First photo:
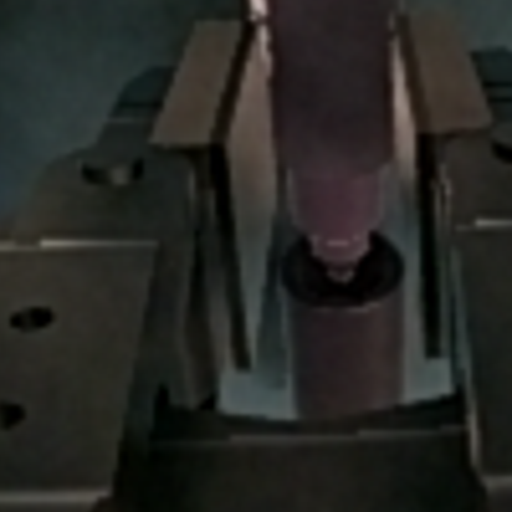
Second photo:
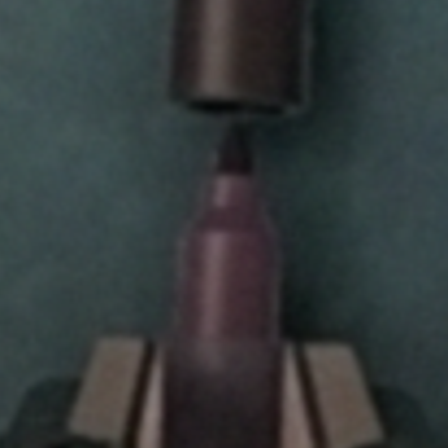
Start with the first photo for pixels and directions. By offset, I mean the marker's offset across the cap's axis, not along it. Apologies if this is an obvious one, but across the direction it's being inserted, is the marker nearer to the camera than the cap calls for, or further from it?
nearer
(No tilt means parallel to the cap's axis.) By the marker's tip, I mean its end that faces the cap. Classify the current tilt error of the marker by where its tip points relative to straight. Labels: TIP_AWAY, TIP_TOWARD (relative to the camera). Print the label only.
TIP_AWAY
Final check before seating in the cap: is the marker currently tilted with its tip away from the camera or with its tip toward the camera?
It is tilted with its tip 4.2° away from the camera.
